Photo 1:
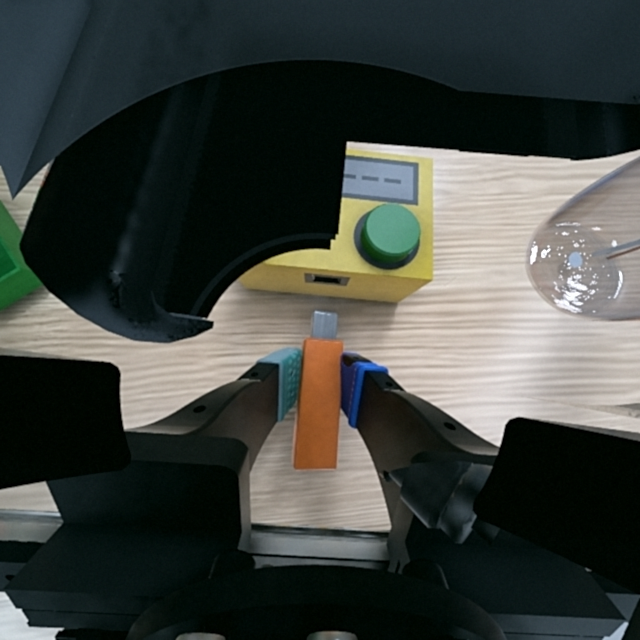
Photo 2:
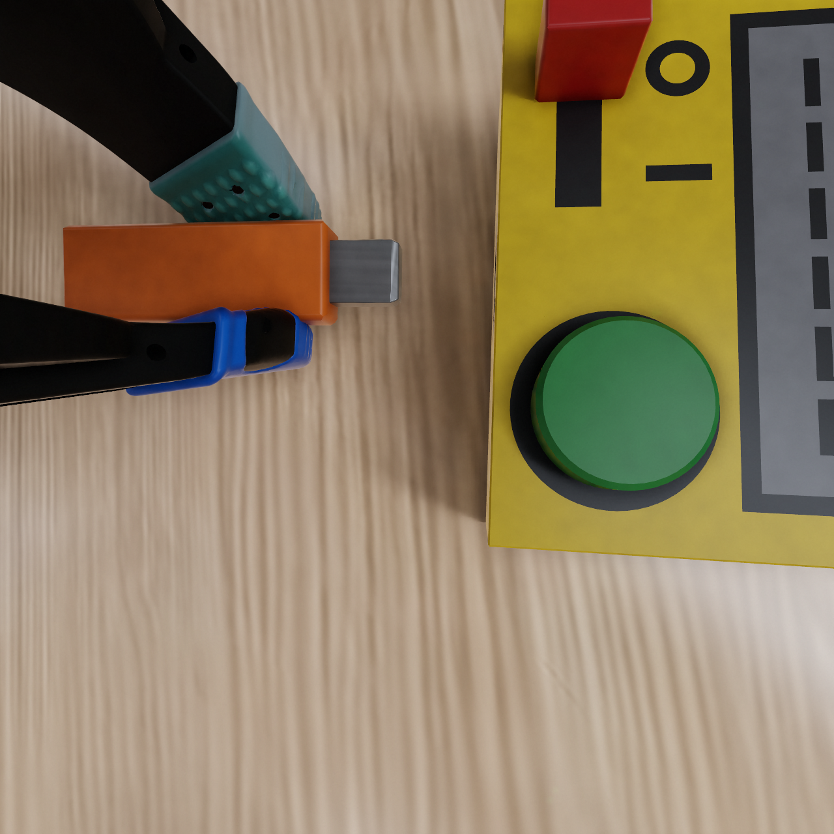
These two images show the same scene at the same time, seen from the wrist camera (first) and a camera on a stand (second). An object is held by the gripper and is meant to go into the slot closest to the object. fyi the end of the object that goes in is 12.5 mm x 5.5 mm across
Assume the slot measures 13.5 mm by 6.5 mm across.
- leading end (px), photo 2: x=400, y=273

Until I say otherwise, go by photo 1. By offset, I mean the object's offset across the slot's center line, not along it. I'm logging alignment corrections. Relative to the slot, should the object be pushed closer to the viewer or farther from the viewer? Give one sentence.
It should be pushed farther from the viewer.

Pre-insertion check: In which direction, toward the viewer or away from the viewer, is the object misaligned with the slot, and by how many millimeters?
Toward the viewer, 4 mm
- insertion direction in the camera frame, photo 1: [0.08, -0.98, 0.17]
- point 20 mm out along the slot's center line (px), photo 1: x=323, y=315
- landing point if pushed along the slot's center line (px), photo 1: x=327, y=277

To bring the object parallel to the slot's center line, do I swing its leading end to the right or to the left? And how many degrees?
0°
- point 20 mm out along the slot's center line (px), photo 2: x=399, y=280
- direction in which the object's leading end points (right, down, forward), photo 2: [0.99, 0.02, -0.12]
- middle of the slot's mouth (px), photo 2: x=495, y=280
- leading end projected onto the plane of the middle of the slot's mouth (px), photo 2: x=495, y=273
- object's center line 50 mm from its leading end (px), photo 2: x=170, y=276
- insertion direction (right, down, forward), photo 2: [0.99, 0.03, -0.13]

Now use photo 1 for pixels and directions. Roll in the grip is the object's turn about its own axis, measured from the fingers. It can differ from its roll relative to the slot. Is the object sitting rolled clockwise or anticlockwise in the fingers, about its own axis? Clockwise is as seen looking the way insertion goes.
clockwise

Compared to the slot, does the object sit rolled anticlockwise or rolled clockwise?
clockwise
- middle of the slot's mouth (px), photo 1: x=326, y=279
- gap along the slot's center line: 19 mm
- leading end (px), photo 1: x=324, y=312
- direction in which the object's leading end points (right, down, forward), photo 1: [0.07, -0.98, 0.18]
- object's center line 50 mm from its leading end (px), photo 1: x=317, y=415

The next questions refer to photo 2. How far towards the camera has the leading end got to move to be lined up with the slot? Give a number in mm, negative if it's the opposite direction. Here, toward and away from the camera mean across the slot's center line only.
-4

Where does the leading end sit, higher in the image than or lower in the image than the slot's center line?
higher

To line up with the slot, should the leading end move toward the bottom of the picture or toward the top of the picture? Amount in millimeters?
down, 1 mm

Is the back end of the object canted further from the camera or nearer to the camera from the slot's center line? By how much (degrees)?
0°
